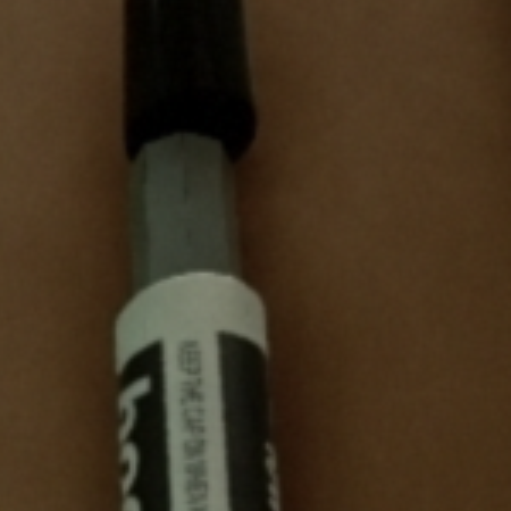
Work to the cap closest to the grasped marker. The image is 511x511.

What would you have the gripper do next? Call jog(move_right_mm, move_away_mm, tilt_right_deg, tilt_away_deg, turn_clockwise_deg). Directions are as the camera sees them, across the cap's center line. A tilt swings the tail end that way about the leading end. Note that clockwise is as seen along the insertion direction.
jog(1.5, -2.2, 0, 2, 0)
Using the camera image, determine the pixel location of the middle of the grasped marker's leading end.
(180, 169)
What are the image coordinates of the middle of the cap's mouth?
(190, 136)
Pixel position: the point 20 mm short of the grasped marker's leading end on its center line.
(187, 291)
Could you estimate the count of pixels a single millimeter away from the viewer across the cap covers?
5.5
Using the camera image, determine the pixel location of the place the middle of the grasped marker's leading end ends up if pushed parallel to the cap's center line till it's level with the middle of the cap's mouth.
(179, 149)
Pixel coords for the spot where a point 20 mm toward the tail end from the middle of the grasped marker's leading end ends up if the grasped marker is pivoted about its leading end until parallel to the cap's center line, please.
(186, 294)
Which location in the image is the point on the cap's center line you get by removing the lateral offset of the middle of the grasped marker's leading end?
(191, 156)
